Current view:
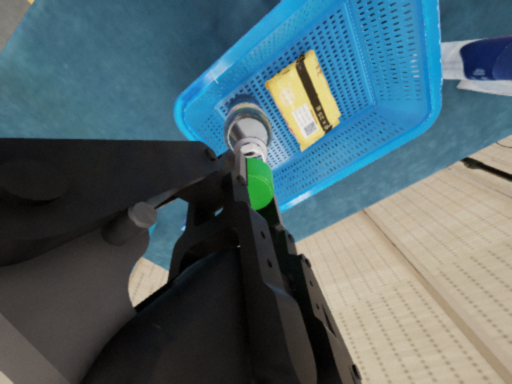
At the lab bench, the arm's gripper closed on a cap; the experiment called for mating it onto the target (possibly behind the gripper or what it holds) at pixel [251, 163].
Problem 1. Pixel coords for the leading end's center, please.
[251, 177]
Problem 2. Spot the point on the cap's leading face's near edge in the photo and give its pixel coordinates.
[248, 157]
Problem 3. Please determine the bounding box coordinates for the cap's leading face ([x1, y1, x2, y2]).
[229, 157, 272, 194]
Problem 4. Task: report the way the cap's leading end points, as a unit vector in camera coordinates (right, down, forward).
[0.03, -0.62, 0.78]
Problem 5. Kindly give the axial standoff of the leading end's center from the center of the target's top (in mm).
34.1
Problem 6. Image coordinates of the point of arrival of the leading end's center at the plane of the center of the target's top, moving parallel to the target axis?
[248, 157]
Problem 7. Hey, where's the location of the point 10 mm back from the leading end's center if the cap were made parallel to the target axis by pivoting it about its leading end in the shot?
[252, 184]
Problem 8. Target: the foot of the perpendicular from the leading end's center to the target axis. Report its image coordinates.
[254, 183]
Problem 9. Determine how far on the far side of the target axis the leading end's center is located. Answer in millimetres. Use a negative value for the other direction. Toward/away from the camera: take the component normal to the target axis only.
-5.3
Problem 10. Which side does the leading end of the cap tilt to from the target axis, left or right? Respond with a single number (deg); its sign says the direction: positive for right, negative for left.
7
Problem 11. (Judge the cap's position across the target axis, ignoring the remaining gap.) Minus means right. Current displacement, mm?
1.9 mm
